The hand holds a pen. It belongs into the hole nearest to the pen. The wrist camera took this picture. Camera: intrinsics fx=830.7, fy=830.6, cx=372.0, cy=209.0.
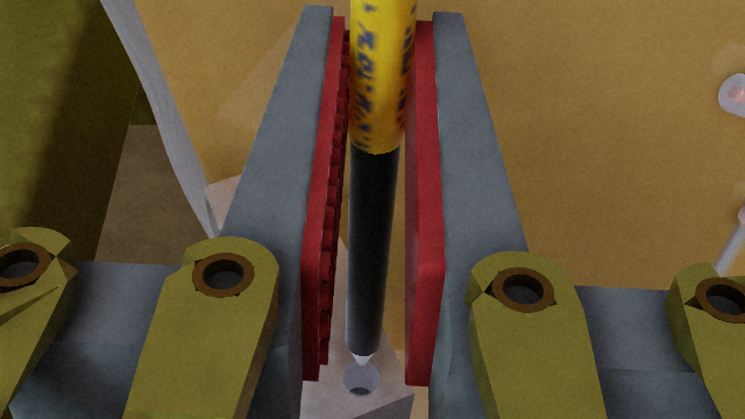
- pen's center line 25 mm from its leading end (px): [364, 319]
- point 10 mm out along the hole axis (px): [362, 363]
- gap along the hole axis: 1 mm
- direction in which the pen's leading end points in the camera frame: [-0.04, 0.58, 0.81]
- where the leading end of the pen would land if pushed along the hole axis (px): [361, 364]

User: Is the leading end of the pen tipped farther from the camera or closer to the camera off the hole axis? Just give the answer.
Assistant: closer

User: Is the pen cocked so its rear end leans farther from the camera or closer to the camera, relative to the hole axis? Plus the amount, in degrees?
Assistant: 3° farther
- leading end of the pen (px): [361, 363]
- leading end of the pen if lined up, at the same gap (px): [361, 376]
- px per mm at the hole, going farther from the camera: 3.5
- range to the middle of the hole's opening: 22.8 cm

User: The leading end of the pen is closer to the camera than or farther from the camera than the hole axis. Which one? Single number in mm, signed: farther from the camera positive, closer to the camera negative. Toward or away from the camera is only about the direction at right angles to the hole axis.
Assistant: +4

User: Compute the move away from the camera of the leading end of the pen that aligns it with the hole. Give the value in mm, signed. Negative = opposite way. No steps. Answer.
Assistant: -4
